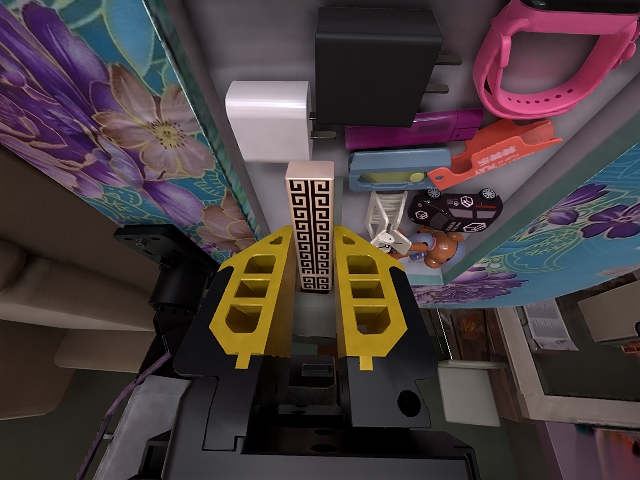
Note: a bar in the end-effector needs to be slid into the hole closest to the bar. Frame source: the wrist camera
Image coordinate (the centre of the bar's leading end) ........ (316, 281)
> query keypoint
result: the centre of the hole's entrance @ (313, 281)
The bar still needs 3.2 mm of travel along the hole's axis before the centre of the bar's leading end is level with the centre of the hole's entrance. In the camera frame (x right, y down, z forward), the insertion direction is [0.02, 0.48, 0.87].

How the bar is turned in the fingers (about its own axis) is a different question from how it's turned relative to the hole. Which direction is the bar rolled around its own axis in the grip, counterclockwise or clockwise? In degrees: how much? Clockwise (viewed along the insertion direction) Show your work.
Across its leading end, its midline runs from (302, 281) to (331, 282)
Square in the fingers, that would run from (302, 281) to (331, 281)
So it's rolled about 2° clockwise
Answer: clockwise, 2°
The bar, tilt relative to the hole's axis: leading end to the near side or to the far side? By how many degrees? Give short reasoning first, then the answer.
If it were straight, the bar would be seen about 19° from end-on
It's seen about 32° from end-on
Its tail end leans 32 - 19 = 13° to the far side, so its leading end points to the near side
Answer: near side, 13°
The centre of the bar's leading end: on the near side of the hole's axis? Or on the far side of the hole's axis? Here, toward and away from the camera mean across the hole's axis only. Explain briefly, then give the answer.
Leading end at (316, 281), hole at (313, 281)
Gap along the axis ≈ 3.2 mm
Pushed straight in, it lands at (317, 283)
Its miss has a component of 2.4 px to the near side
Scale that way ≈ 1.5 px/mm
Offset = 2.4 / 1.5 = 1.6 mm
Answer: near side
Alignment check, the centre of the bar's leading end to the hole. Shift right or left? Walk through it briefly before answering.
Leading end at (316, 281), hole at (313, 281)
Gap along the axis ≈ 3.2 mm
Pushed straight in, it lands at (317, 283)
Its miss has a component of 3.3 px right
Scale that way ≈ 1.57 px/mm
Offset = 3.3 / 1.57 = 2.1 mm
Answer: left
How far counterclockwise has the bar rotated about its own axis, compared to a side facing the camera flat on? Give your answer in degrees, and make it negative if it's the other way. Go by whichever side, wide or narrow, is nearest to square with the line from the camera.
-7
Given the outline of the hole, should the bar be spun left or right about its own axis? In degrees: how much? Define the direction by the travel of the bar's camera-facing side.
left, 2°
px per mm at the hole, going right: 1.6
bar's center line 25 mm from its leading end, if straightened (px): (315, 266)
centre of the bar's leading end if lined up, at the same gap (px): (313, 279)
